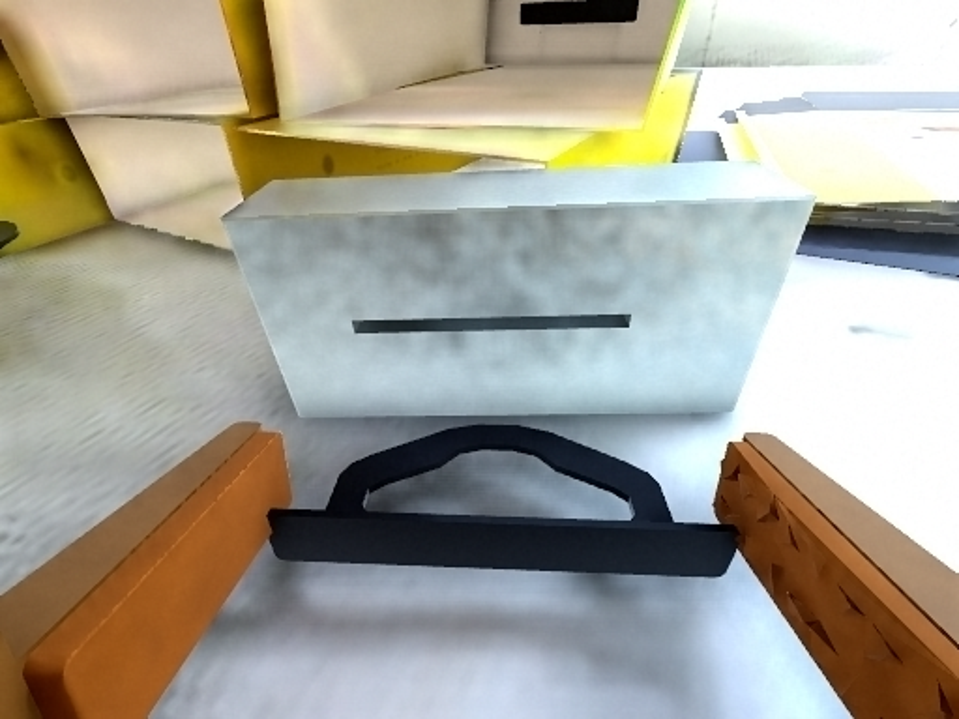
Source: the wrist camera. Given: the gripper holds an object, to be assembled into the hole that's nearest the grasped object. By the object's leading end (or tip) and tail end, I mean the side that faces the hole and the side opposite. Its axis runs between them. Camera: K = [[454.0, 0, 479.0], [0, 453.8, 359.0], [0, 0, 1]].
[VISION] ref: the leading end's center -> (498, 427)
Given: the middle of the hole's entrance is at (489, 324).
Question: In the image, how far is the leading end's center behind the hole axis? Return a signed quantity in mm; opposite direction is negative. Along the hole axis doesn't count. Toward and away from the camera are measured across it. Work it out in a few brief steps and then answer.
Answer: Leading end at (498, 427), hole at (489, 324)
Gap along the axis ≈ 12.8 mm
Pushed straight in, it lands at (498, 382)
Its miss has a component of 58.1 px away from the viewer
Scale that way ≈ 4.13 px/mm
Offset = 58.1 / 4.13 = 14.1 mm
Final answer: +14.1
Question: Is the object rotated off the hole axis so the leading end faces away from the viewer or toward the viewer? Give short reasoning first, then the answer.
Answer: If it were straight, the object would be seen about 45° from end-on
It's seen about 41° from end-on
Its tail end leans 45 - 41 = 4° toward the viewer, so its leading end points away from the viewer
Final answer: away
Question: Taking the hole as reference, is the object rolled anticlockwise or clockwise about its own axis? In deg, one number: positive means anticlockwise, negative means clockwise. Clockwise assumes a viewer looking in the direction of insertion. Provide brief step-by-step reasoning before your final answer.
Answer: Across its leading end, its midline runs from (448, 426) to (548, 428)
Matched to the hole, that would run from (449, 427) to (548, 427)
So it's rolled about 2° clockwise
Final answer: -2
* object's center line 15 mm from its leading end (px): (497, 491)
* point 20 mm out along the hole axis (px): (486, 395)
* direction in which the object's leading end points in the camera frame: [0.05, -0.53, 0.85]
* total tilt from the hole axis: 5 degrees
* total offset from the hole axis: 14.2 mm
